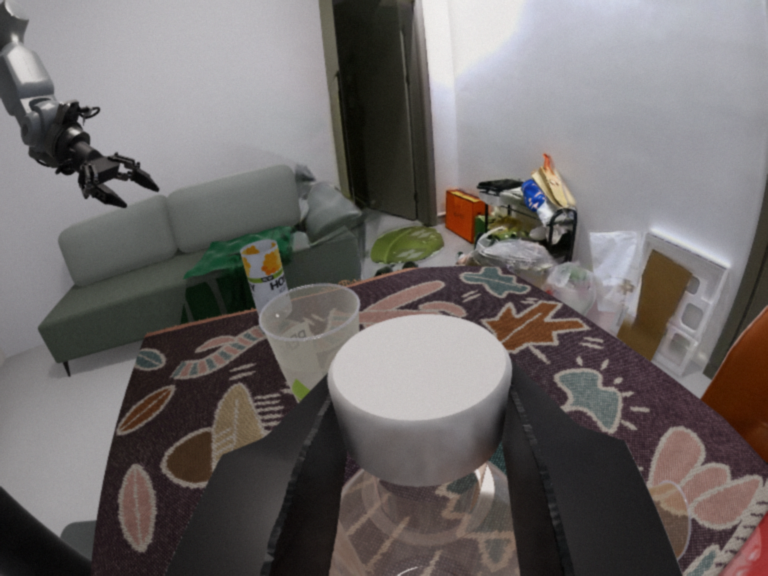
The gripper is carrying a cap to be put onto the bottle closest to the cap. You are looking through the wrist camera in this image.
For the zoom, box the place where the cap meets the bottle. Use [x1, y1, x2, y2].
[310, 276, 610, 576]
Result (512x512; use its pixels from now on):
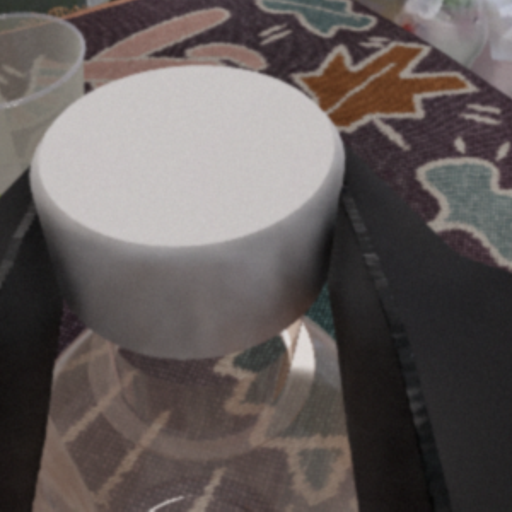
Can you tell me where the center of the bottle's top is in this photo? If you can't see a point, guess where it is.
(203, 353)
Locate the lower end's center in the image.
(192, 243)
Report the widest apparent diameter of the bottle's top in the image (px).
229
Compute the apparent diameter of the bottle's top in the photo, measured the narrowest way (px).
190
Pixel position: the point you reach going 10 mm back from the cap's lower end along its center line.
(188, 179)
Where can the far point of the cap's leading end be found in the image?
(192, 159)
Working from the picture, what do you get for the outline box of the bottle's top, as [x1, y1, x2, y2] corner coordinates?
[88, 265, 316, 456]
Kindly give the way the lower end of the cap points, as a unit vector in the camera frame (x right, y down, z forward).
[0.11, 0.90, 0.42]
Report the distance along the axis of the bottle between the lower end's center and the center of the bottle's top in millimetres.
33.5 mm
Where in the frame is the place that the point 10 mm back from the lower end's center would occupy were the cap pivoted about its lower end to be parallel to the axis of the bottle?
(191, 184)
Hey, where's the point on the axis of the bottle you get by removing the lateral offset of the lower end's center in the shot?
(203, 219)
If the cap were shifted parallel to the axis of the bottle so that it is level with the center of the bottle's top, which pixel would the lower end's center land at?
(194, 373)
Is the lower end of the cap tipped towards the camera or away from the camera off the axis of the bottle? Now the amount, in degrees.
4° towards
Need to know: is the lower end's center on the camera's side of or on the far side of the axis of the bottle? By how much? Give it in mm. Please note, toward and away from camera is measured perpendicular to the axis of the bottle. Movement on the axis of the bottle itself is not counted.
3.9 mm to the camera's side
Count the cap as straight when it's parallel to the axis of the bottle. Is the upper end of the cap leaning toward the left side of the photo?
Yes
